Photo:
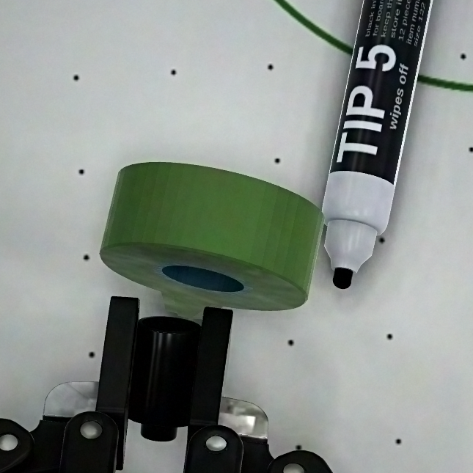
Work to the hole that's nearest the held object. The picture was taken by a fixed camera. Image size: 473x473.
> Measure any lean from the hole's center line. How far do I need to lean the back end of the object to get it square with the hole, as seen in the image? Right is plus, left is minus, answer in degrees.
-7°
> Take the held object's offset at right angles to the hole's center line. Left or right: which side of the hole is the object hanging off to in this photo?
left
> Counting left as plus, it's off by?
5.4 mm
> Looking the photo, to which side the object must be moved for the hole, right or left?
Right
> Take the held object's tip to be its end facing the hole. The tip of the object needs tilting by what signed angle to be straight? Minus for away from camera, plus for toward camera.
-26°
